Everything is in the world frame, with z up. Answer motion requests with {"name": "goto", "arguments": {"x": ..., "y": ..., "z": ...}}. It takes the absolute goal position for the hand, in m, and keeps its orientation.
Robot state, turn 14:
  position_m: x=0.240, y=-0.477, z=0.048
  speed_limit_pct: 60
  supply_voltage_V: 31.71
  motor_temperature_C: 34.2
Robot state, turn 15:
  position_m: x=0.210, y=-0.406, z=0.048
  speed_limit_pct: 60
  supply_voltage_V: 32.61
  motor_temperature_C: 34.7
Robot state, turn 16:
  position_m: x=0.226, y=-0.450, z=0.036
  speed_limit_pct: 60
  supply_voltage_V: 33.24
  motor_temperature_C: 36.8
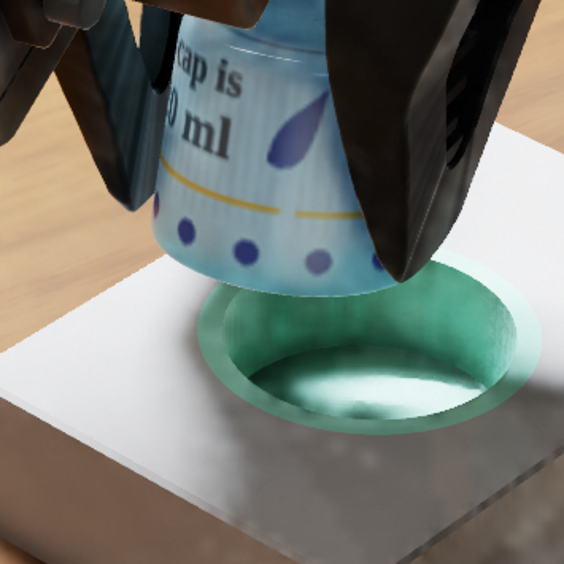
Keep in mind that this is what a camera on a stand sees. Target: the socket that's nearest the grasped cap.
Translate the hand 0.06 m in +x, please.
{"name": "goto", "arguments": {"x": 0.286, "y": -0.450, "z": 0.036}}
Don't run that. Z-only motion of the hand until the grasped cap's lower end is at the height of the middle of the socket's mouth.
{"name": "goto", "arguments": {"x": 0.226, "y": -0.450, "z": 0.025}}
